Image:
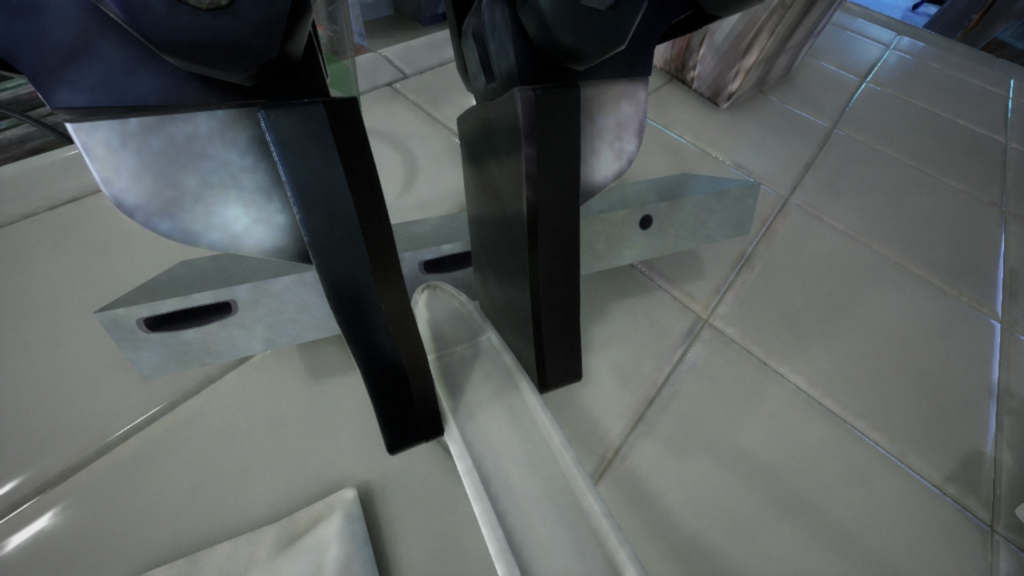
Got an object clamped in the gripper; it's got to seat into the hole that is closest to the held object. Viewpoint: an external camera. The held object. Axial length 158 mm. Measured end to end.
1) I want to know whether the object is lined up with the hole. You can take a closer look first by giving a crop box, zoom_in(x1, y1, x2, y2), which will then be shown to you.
zoom_in(330, 180, 590, 440)
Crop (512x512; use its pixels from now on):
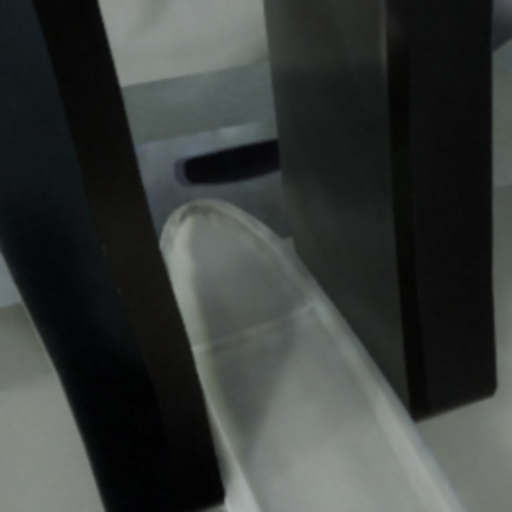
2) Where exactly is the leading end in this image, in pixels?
[193, 208]
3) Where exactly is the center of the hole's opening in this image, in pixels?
[246, 162]
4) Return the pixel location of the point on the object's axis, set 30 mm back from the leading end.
[285, 392]
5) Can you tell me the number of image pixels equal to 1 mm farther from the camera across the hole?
7.8
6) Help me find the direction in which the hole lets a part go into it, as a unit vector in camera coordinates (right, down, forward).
[-0.31, -0.39, 0.87]
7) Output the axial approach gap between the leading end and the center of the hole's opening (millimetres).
8.8 mm
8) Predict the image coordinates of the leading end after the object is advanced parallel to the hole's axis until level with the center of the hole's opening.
[186, 179]
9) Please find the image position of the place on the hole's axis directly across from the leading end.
[259, 188]
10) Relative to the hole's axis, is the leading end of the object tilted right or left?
Left
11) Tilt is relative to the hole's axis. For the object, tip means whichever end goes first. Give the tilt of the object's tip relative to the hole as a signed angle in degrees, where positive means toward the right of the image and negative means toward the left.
-5°
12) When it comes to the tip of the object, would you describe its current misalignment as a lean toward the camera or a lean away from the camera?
Toward
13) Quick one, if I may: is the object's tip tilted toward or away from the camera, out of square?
Toward
